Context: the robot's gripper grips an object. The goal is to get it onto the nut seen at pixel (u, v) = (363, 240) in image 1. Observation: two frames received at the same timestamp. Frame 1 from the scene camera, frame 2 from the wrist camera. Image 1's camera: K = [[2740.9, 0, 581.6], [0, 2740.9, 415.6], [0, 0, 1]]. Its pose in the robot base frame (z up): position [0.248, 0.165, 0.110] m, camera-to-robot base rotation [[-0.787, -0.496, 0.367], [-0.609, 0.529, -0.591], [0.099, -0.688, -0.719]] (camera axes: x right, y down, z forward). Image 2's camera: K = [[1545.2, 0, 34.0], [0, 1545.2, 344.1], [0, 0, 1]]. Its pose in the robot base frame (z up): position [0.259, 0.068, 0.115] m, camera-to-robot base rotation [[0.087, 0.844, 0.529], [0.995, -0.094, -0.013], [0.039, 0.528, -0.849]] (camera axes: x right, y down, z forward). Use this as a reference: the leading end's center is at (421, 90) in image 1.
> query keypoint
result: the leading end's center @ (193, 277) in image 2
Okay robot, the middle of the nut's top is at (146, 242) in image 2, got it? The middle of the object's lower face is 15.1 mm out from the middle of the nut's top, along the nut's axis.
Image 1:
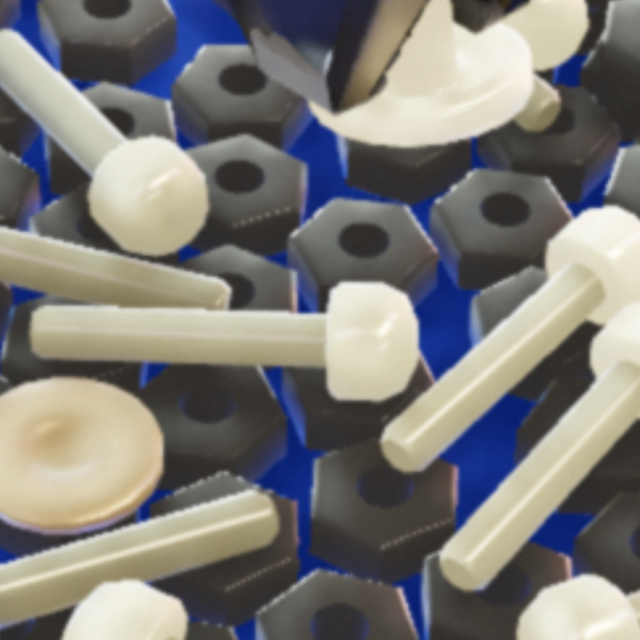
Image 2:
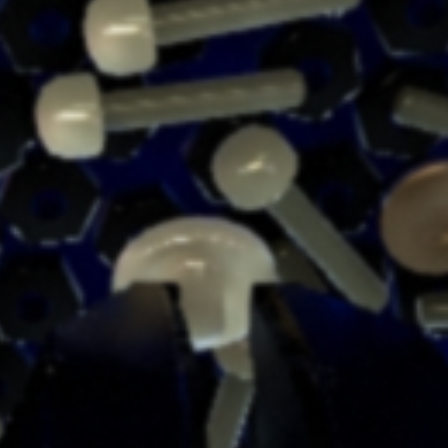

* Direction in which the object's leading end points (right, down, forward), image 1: [0.04, 0.82, 0.57]
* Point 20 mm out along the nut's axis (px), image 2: (174, 375)
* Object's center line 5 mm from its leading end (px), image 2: (198, 327)
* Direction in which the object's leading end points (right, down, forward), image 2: [0.01, -0.71, 0.70]
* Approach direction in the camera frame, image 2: [-0.04, -0.53, 0.85]
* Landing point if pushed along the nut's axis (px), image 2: (169, 185)
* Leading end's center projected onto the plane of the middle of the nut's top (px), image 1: (405, 301)

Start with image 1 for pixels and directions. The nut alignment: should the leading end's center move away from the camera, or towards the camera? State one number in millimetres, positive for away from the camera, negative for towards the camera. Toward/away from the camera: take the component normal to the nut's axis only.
4.7

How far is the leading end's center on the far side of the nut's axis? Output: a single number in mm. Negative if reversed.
-4.7

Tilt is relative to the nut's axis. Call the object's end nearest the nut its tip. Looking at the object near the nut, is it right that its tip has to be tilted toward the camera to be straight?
No

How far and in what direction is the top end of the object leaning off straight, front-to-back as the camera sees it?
11.4° away from the camera

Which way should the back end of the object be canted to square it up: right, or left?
It should be canted right.

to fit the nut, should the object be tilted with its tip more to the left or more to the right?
left

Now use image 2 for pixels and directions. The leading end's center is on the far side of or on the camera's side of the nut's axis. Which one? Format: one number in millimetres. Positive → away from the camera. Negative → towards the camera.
-4.5

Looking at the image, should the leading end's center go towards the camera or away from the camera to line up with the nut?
Away

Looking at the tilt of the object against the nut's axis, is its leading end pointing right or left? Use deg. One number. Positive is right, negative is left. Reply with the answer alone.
5.9
